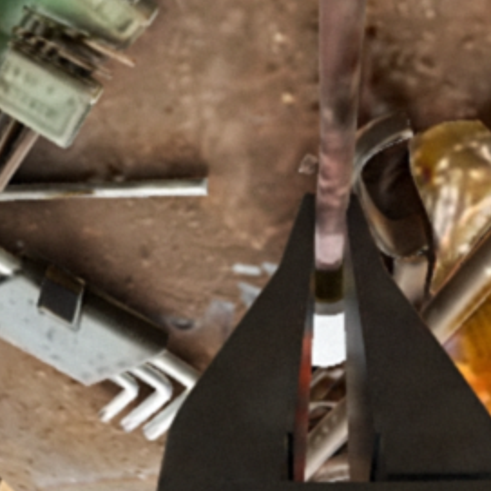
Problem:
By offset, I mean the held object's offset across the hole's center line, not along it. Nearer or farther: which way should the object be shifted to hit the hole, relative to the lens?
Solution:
Nearer
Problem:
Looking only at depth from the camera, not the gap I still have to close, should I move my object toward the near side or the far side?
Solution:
Toward the near side.
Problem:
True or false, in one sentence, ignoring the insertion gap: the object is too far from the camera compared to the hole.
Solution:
True, it is too far from the camera.
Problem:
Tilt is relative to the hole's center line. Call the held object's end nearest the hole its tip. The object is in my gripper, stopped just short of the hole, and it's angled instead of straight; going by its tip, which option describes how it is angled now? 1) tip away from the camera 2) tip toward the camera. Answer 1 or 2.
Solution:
1
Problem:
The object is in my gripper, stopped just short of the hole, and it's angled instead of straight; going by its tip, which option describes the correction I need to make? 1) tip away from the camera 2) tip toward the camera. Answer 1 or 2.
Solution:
2
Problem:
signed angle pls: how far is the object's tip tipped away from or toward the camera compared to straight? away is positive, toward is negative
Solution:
+3.8°
